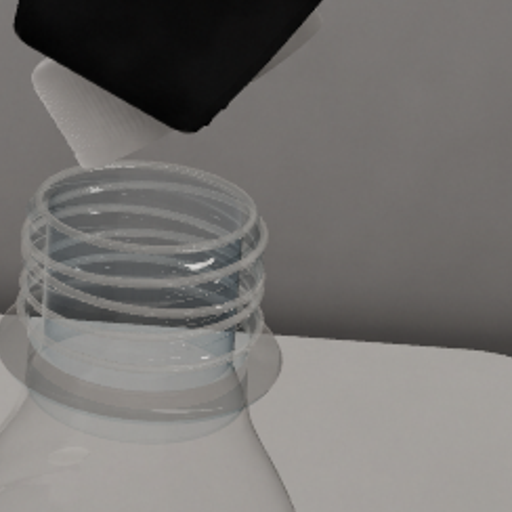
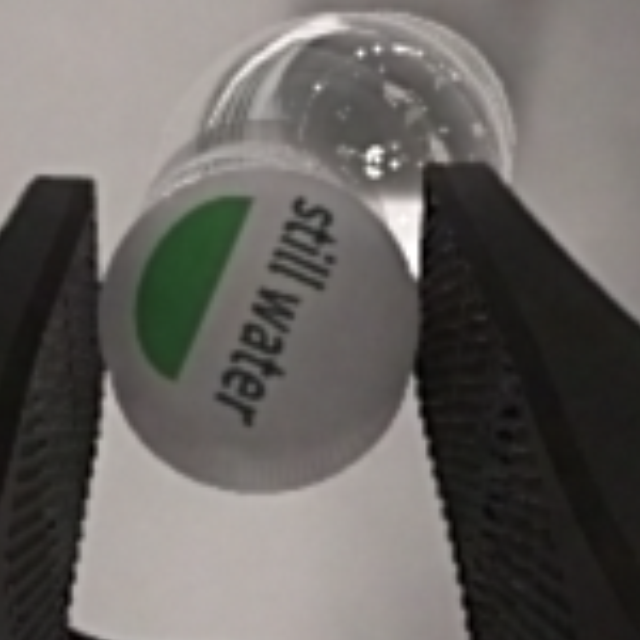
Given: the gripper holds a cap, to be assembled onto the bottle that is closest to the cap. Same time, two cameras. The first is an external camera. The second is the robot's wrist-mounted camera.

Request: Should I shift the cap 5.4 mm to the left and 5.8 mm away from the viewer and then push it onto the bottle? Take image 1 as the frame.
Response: No. That move goes the wrong way. Swing the cap's rear end 36 degrees to the right and 11 degrees toward the viewer, pivoting on its leading end. Shift the cap 5.4 mm to the left and 5.8 mm toward the viewer. Then push it straight on.
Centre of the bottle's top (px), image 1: (145, 200)
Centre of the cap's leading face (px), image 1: (200, 93)
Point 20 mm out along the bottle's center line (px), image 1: (155, 28)
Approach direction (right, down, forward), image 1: [-0.02, 0.96, 0.28]
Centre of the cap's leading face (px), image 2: (260, 348)
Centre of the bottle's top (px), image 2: (229, 275)
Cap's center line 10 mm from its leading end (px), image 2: (258, 311)
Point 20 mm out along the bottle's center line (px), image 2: (182, 315)
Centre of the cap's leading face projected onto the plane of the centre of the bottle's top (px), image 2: (280, 324)
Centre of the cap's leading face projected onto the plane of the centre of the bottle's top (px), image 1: (194, 184)
